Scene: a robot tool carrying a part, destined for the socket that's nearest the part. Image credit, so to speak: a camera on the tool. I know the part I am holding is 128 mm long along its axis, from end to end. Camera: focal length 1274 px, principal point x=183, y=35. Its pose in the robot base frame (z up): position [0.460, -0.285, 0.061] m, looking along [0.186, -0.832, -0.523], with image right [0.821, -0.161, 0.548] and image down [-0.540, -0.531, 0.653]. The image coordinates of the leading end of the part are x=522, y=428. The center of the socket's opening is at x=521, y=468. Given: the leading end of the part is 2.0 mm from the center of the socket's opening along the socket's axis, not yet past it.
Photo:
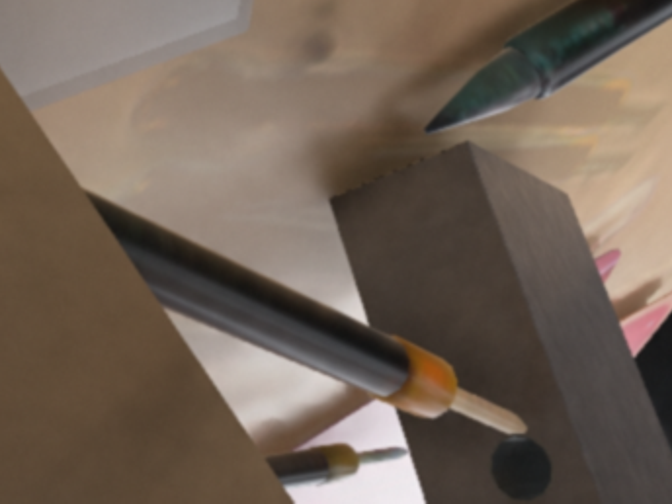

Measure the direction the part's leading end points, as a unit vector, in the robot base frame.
[0.41, -0.88, 0.25]

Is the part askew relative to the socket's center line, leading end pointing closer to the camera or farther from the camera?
closer

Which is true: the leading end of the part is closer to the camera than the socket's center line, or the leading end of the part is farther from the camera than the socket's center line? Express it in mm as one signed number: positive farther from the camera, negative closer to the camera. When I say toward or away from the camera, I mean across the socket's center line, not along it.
-1.6

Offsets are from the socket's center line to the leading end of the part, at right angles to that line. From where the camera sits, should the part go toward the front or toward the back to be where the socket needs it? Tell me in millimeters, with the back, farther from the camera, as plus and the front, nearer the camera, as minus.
+1.6 mm

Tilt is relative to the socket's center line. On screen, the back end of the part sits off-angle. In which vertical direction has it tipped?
Up

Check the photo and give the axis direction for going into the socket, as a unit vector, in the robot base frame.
[0.44, -0.90, 0.00]

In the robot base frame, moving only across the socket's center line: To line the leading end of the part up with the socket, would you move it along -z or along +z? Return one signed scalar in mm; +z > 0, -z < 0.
2.6

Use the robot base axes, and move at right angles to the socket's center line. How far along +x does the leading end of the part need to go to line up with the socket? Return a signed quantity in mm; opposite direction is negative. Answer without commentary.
-3.2

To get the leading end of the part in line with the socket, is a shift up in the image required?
no

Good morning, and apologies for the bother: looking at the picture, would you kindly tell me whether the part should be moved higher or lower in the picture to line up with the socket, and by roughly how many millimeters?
Lower, by 4.1 mm

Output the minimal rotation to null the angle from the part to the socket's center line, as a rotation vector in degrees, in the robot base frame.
[13, 6, 1]

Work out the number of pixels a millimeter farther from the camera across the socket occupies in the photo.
8.8

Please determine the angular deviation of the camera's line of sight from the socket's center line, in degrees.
16

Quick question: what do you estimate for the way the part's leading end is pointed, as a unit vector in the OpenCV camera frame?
[0.62, 0.41, 0.67]

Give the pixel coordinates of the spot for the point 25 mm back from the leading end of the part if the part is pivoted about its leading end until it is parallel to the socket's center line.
x=447, y=433

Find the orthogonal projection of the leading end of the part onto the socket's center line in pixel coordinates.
x=515, y=469

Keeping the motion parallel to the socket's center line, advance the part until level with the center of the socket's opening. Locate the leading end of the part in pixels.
x=527, y=428
